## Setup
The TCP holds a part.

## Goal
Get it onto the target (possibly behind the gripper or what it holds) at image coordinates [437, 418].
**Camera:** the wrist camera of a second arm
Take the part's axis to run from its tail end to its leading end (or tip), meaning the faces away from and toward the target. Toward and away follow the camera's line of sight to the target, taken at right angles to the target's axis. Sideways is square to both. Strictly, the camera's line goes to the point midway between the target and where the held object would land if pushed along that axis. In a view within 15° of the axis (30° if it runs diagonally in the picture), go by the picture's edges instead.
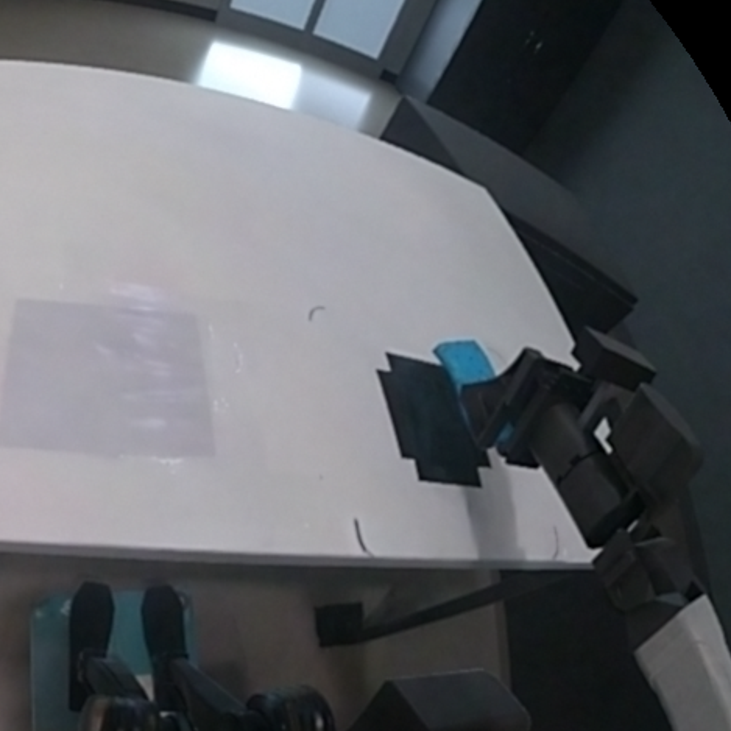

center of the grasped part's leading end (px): [473, 396]
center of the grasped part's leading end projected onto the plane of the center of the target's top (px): [438, 425]
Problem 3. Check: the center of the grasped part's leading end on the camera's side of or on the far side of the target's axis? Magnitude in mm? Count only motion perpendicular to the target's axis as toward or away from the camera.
Unclear from this view: probably between 12 mm to the camera's side and 1 mm to the far side. I'd look again from closer, or from another side.
